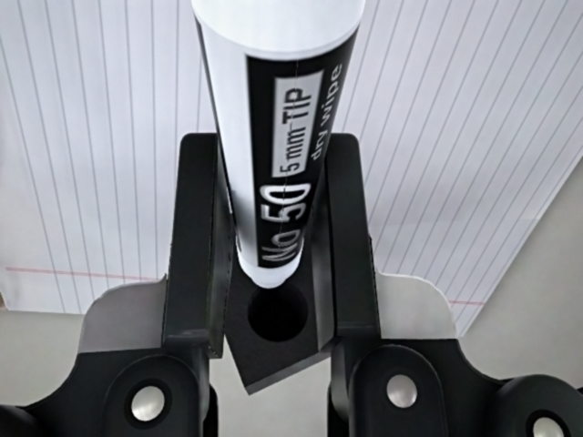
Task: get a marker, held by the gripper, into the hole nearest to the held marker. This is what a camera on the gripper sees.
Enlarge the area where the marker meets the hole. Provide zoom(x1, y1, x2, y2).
zoom(180, 160, 430, 410)
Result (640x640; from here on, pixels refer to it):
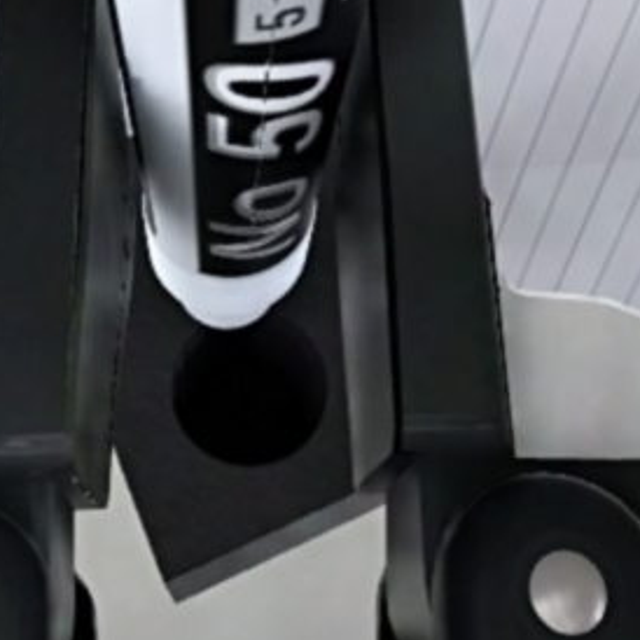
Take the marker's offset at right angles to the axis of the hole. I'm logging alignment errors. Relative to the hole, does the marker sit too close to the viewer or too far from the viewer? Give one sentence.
It sits too far from the viewer.
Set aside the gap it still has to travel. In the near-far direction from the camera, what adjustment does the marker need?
Move it nearer the camera.
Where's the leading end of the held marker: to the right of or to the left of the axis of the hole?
left
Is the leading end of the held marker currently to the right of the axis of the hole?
no
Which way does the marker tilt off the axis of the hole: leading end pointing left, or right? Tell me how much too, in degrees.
0.1 degrees left
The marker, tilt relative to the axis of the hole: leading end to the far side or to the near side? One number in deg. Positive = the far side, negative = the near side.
0.5
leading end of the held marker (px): (227, 278)
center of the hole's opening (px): (249, 385)
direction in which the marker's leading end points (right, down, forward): [-0.06, 0.44, 0.90]
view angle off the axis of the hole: 14.0 degrees
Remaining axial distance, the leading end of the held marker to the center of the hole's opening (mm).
Unclear when looking along the axis: about 0 to 13 mm. A look from the side would settle it.
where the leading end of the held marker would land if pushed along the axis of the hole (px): (226, 303)
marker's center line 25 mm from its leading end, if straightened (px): (229, 191)
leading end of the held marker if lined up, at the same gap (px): (252, 365)
